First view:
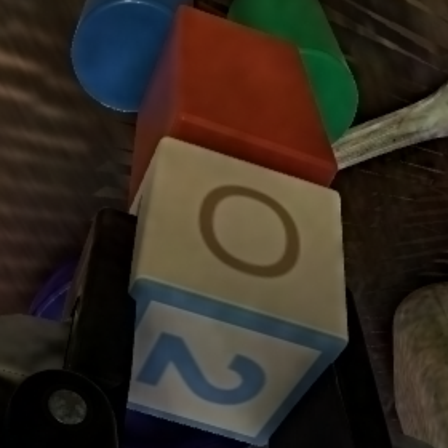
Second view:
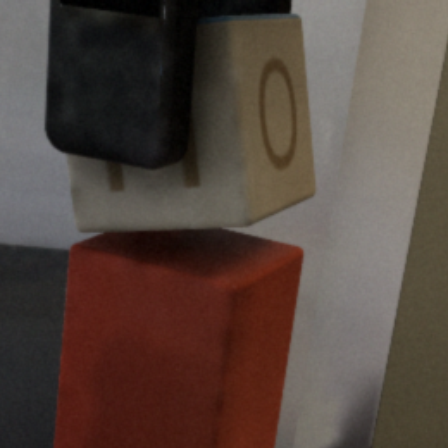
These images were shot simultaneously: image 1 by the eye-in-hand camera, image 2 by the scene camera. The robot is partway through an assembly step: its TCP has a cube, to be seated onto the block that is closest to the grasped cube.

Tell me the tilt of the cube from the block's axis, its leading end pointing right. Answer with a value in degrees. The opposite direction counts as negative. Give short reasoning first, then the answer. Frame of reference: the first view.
Leading end at [220, 221]
30 mm back along its center line: [206, 370]
If it were straight, that would be at [228, 337]
The difference has a component of 24.4 px left
At about 7.08 px/mm, that's 24.4 / 7.08 = 3.4 mm
Its rear end leans asin(3.4 / 30) = 7° that way, so its leading end points right
Answer: 7
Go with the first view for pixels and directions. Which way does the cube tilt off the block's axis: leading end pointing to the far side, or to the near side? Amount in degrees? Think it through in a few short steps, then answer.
Leading end at [220, 221]
30 mm back along its center line: [206, 370]
If it were straight, that would be at [228, 337]
The difference has a component of 36.2 px to the far side
At about 5.49 px/mm, that's 36.2 / 5.49 = 6.6 mm
Its rear end leans asin(6.6 / 30) = 13° that way, so its leading end points to the near side
Answer: 13° to the near side
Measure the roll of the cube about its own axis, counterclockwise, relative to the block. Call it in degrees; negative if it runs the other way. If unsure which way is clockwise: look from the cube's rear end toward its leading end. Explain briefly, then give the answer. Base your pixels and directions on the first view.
Across its leading end, its midline runs from [134, 194] to [303, 247]
Matched to the block, that would run from [135, 193] to [302, 248]
So it's rolled about 1° counterclockwise
Answer: 1
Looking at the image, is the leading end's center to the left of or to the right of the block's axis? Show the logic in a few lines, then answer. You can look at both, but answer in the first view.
Leading end at [220, 221], block at [228, 210]
Gap along the axis ≈ 4.8 mm
Pushed straight on, it lands at [219, 206]
Its miss has a component of 8.8 px left
Scale that way ≈ 5.73 px/mm
Offset = 8.8 / 5.73 = 1.5 mm
Answer: left
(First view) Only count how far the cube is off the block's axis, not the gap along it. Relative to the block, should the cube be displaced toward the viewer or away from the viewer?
Away from the viewer
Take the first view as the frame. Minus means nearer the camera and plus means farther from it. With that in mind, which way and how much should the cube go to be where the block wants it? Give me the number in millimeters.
+0.9 mm
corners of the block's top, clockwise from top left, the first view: [178, 111], [342, 167], [272, 299], [120, 251]
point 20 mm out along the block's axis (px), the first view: [234, 278]
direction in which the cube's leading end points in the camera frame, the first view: [0.13, -0.65, 0.75]
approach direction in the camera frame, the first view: [0.04, -0.46, 0.89]
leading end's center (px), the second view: [200, 214]
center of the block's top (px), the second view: [191, 244]
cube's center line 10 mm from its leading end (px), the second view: [194, 153]
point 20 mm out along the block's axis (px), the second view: [205, 124]
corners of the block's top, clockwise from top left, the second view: [65, 242], [155, 210], [308, 246], [236, 287]
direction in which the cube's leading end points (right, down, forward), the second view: [0.10, 0.97, 0.22]
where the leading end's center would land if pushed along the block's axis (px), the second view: [197, 242]
